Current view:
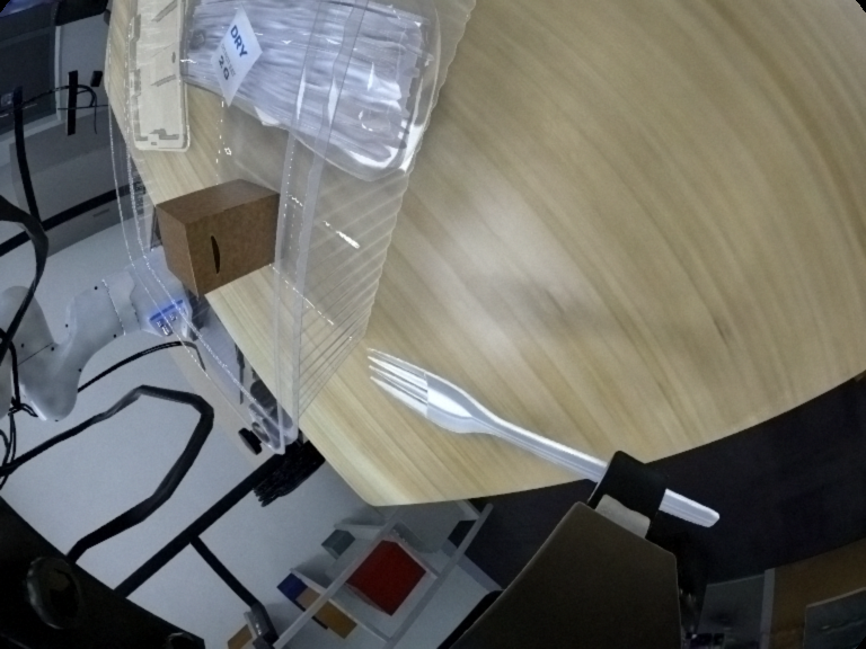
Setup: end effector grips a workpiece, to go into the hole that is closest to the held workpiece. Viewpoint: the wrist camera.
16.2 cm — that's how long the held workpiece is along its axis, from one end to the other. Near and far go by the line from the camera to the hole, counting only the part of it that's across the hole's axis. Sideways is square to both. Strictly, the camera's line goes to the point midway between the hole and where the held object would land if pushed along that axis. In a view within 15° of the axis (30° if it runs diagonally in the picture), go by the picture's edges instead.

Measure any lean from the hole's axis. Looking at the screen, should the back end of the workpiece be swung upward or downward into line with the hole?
downward
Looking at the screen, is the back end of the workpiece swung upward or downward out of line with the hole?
upward
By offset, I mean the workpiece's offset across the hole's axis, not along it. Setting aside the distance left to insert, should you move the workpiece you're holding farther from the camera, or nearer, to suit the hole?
Nearer
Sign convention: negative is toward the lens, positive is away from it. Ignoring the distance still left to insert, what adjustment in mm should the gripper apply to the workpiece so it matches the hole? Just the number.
-16.4
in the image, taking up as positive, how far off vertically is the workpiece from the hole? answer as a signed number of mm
-2.9 mm
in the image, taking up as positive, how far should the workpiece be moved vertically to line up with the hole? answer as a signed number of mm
+2.9 mm
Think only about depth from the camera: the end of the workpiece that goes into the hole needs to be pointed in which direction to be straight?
Toward the camera
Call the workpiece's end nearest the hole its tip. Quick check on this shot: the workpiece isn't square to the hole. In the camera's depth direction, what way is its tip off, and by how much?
Away from the camera, 11°
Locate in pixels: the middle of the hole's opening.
(216, 254)
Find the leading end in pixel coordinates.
(368, 362)
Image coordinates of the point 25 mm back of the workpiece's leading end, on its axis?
(408, 383)
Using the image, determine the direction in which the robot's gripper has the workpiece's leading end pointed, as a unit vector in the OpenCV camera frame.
[-0.79, -0.31, 0.52]
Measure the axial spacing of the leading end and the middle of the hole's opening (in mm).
126.1
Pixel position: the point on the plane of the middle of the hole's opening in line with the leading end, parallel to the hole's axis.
(230, 269)
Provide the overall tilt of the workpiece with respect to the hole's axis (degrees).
12
